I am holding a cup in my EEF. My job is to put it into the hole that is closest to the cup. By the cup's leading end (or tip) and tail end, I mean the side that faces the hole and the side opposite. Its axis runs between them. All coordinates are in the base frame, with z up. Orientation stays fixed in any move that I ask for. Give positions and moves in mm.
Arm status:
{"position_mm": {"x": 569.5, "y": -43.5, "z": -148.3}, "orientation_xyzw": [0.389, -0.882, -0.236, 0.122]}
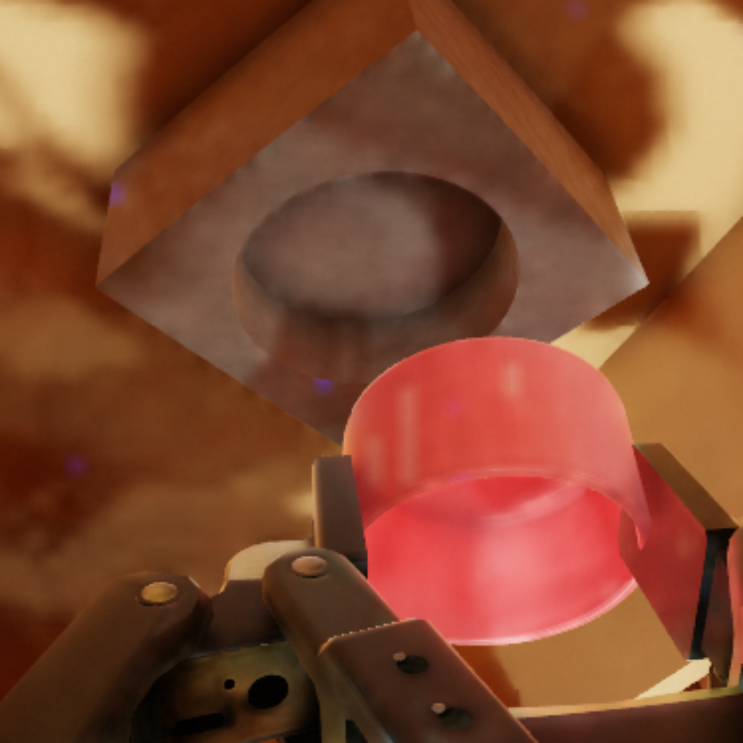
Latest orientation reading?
[0.389, -0.882, -0.236, 0.122]

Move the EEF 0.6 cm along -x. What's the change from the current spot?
{"x": -6.0, "y": 0.0, "z": 0.0}
